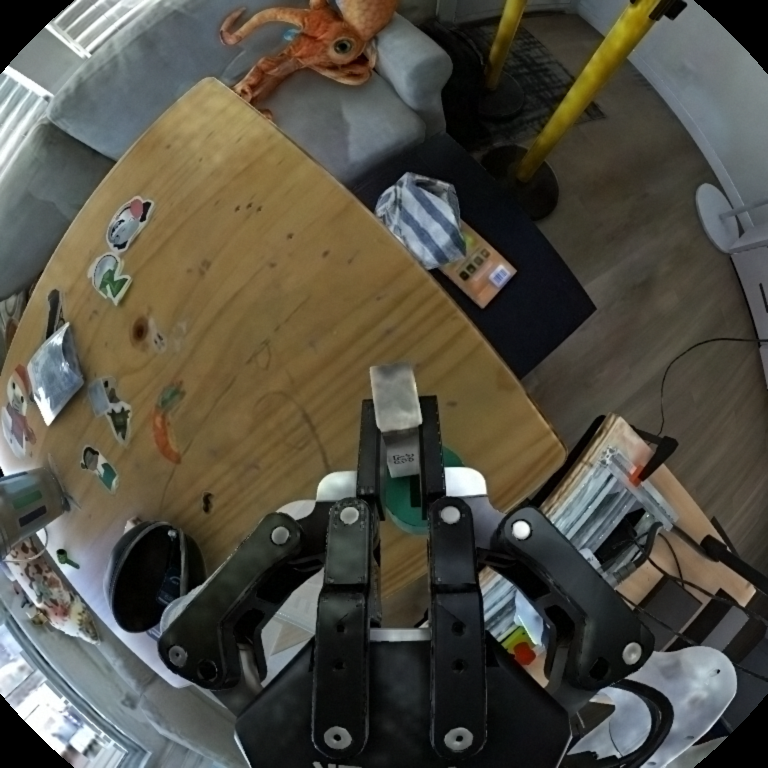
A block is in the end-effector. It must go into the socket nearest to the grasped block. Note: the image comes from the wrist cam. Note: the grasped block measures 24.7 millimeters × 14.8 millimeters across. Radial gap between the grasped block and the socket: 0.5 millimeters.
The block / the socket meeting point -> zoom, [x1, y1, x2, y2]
[280, 380, 500, 600]
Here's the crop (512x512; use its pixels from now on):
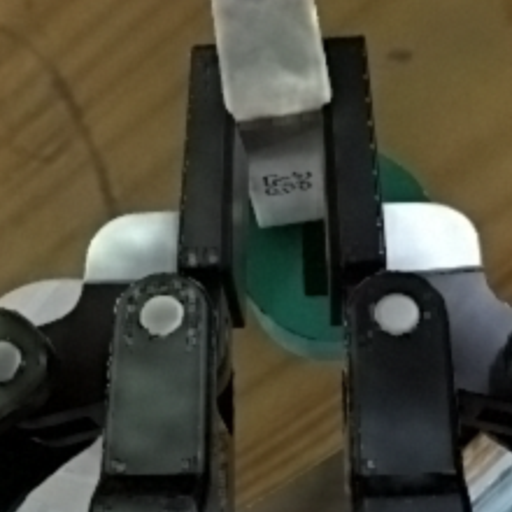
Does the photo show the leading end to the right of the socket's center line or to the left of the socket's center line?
left
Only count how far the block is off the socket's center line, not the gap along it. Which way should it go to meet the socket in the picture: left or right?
Right
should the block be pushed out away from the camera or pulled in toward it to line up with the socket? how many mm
pulled in toward the camera, 15.5 mm
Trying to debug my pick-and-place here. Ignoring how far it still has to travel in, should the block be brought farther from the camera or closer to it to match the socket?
Closer
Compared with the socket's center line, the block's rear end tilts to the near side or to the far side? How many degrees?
3° to the near side
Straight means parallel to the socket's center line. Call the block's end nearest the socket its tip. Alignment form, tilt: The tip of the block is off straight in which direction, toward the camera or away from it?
The tip is off straight by 3° away from the camera.
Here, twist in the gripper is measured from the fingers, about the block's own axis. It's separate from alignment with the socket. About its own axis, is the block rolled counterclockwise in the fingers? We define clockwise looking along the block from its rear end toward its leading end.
yes
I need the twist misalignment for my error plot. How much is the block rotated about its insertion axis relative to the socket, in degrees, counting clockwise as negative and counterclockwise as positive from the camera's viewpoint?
7°
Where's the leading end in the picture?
(283, 172)
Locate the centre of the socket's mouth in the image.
(337, 239)
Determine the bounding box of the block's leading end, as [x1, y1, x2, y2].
[245, 117, 324, 228]
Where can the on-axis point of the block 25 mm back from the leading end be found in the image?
(280, 140)
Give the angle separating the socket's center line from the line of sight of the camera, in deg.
14
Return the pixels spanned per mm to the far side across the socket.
4.3
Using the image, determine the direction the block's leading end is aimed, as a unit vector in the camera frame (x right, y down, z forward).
[0.08, 0.45, 0.89]
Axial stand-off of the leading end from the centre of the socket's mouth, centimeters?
Unclear from nearly end-on: roughly 0.00 to 0.80 cm. A look from the side would settle it.
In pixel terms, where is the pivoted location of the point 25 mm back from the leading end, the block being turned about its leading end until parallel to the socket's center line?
(280, 133)
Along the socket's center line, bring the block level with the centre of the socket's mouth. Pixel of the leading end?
(284, 174)
